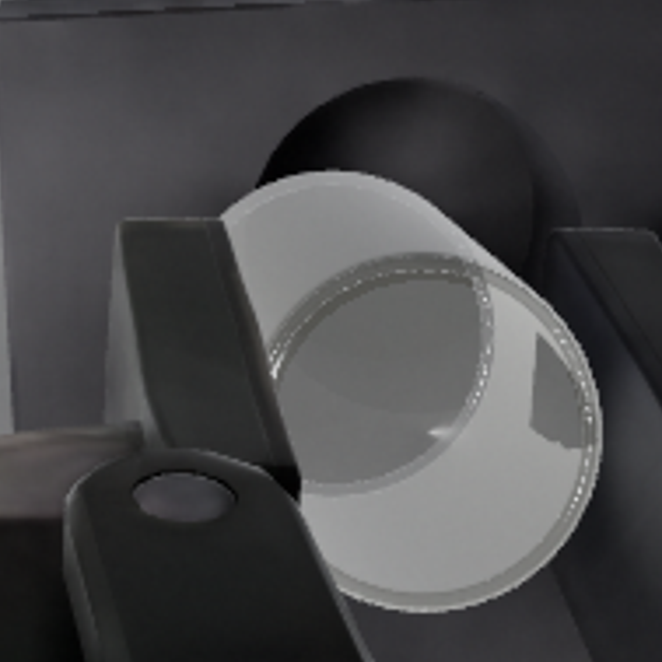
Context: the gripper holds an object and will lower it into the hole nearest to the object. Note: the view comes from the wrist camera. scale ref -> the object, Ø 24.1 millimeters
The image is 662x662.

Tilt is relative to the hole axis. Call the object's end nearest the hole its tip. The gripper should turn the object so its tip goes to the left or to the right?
So the tip goes to the right.
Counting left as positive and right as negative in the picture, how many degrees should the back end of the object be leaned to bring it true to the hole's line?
4°
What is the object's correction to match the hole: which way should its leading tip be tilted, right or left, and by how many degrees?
Right, 4 degrees
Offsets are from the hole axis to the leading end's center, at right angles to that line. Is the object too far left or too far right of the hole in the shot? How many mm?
Left, 6 mm
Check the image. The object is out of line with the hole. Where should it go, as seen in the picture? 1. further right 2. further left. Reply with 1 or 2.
1
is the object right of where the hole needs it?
no
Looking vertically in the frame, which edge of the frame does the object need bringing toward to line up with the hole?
The top edge
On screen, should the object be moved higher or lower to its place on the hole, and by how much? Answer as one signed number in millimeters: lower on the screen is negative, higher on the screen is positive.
+6 mm
